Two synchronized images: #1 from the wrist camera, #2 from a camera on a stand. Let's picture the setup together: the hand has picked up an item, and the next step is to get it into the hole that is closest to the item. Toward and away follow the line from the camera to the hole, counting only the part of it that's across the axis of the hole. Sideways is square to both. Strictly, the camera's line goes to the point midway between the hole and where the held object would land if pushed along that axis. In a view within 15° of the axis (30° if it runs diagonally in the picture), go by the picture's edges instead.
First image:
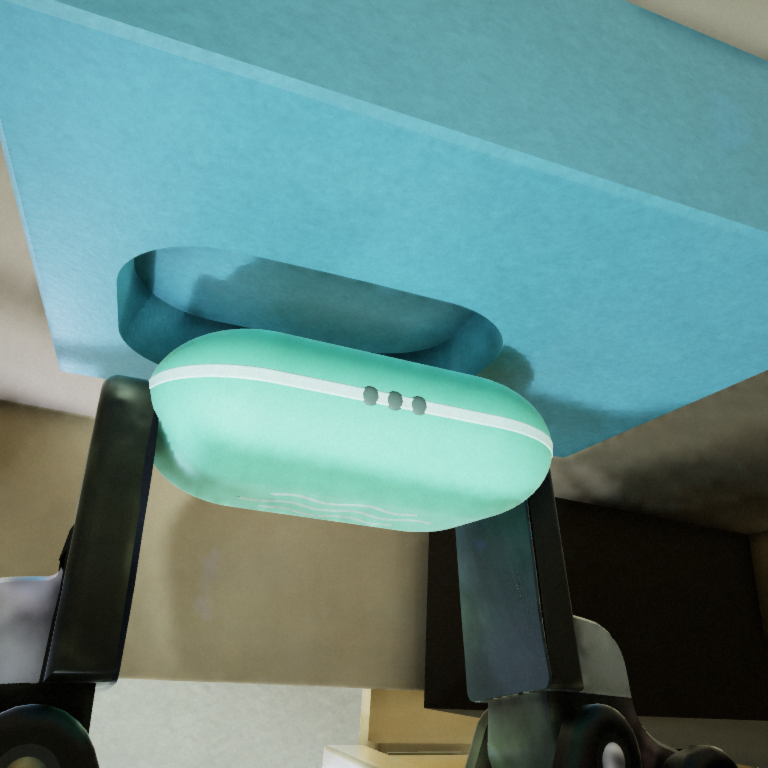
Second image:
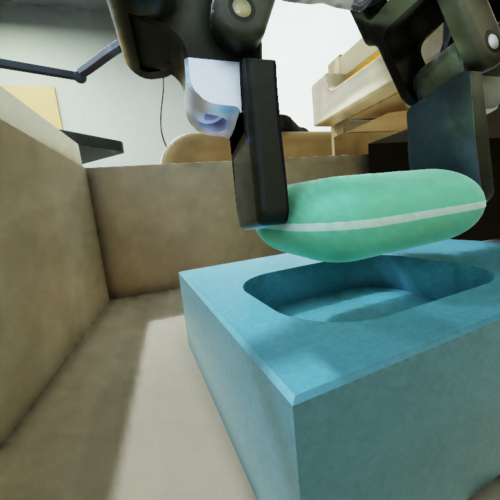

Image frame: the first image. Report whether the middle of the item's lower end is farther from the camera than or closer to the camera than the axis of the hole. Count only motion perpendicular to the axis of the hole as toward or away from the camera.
closer

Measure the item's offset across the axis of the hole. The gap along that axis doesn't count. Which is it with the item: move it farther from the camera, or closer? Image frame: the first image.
Move it farther from the camera, 3 mm.

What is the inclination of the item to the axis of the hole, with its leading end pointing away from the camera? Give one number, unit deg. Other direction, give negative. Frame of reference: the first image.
-1.5

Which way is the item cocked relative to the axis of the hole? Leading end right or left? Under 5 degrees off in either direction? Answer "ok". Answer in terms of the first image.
ok

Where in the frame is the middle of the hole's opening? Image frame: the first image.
[308, 345]

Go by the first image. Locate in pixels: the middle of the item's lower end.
[351, 381]

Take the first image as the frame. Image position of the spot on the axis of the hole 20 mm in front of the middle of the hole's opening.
[296, 457]

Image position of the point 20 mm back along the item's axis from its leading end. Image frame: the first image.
[338, 502]

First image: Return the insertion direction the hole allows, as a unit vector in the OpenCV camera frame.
[0.06, -0.92, 0.39]

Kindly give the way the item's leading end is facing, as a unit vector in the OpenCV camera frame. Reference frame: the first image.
[0.08, -0.93, 0.37]

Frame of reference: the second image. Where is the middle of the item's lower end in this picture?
[361, 247]

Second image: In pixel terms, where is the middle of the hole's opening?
[356, 276]

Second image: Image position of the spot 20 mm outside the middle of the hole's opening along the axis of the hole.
[353, 206]

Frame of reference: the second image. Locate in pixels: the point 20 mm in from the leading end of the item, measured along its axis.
[359, 180]

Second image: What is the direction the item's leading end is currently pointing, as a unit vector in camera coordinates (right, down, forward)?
[0.10, 0.98, 0.18]

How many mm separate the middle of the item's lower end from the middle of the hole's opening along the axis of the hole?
7 mm

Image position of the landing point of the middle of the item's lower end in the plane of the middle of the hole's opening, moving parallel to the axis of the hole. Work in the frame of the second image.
[362, 270]

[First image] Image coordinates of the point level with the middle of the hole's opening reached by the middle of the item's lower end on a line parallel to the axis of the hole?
[354, 342]

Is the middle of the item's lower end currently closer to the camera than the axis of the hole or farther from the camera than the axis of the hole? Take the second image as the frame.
farther
